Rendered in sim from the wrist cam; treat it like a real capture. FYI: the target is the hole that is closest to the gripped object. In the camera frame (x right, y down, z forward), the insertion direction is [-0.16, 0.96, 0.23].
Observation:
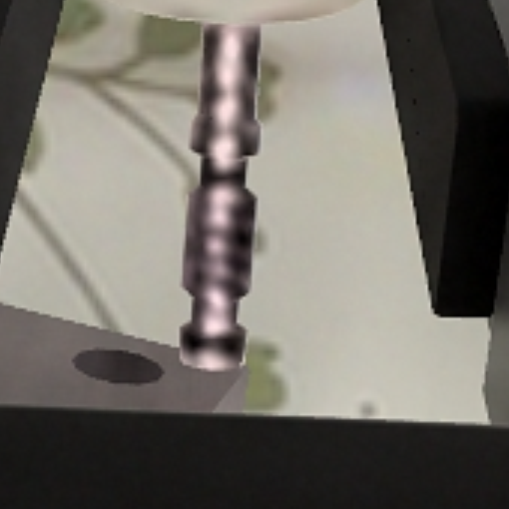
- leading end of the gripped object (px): (212, 360)
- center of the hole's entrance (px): (118, 366)
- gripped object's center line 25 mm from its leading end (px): (229, 34)
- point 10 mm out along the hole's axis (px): (136, 247)
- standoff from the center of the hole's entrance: 3.7 mm
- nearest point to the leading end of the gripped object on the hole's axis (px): (125, 322)
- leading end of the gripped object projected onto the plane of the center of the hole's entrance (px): (204, 405)
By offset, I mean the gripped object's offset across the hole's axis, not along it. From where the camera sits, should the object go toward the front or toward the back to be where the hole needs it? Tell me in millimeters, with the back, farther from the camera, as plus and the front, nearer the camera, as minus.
+5.2 mm
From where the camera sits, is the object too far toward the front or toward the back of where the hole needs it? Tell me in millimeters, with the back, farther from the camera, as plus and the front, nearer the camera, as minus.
-5.2 mm
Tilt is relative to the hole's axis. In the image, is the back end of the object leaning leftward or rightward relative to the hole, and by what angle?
Leftward, 6°
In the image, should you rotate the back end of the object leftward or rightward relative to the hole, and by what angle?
Rightward, 6°
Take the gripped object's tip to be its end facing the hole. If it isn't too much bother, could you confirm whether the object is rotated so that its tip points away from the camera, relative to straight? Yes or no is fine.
No
